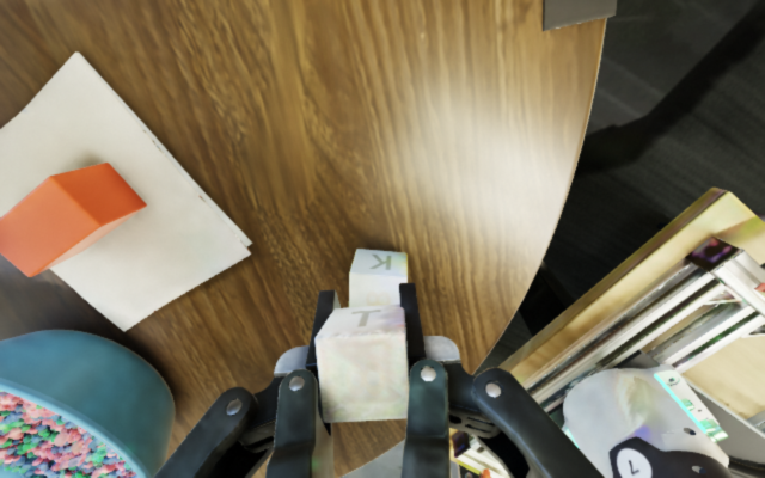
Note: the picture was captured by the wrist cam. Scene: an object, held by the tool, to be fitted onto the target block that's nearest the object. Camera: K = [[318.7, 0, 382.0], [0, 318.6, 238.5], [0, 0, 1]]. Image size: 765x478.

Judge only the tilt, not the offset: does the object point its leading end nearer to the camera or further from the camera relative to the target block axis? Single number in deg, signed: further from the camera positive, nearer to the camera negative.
20
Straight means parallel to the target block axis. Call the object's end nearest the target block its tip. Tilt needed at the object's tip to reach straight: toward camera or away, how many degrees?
Toward, 20°
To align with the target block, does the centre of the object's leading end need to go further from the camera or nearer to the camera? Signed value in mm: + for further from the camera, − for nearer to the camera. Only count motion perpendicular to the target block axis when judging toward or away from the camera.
3.9
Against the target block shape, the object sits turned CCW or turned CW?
CCW
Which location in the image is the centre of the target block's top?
x=376, y=299
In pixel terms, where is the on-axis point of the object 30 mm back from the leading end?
x=363, y=376
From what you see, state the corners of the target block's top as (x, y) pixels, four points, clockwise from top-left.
x=348, y=273, x=408, y=278, x=403, y=324, x=348, y=319
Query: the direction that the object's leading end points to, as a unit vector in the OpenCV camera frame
[0.06, -0.08, 0.99]
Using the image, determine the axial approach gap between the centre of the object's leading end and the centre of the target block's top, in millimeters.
33.5 mm
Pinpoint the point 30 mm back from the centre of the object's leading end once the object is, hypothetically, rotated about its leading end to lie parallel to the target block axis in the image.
x=362, y=404
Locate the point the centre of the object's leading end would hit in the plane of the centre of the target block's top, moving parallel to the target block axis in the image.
x=377, y=293
